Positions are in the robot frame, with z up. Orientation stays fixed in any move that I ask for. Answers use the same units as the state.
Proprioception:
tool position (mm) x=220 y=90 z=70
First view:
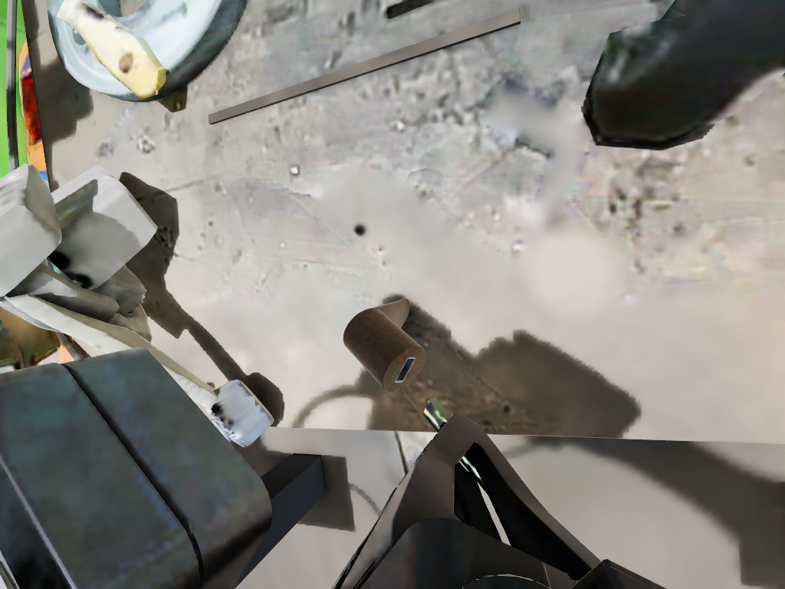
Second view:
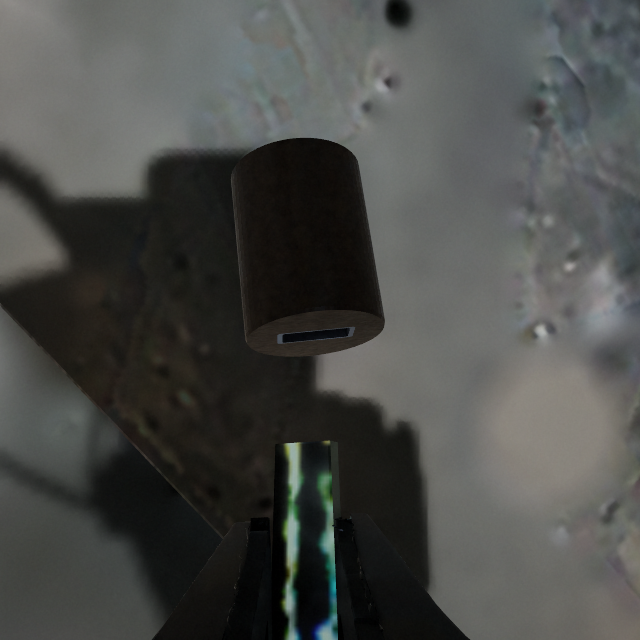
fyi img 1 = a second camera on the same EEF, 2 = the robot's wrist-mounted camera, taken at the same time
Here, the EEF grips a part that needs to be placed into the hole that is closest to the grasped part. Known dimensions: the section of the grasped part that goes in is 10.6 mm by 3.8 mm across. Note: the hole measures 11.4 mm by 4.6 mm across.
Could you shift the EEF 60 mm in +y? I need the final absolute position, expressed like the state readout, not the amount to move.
x=220 y=150 z=70
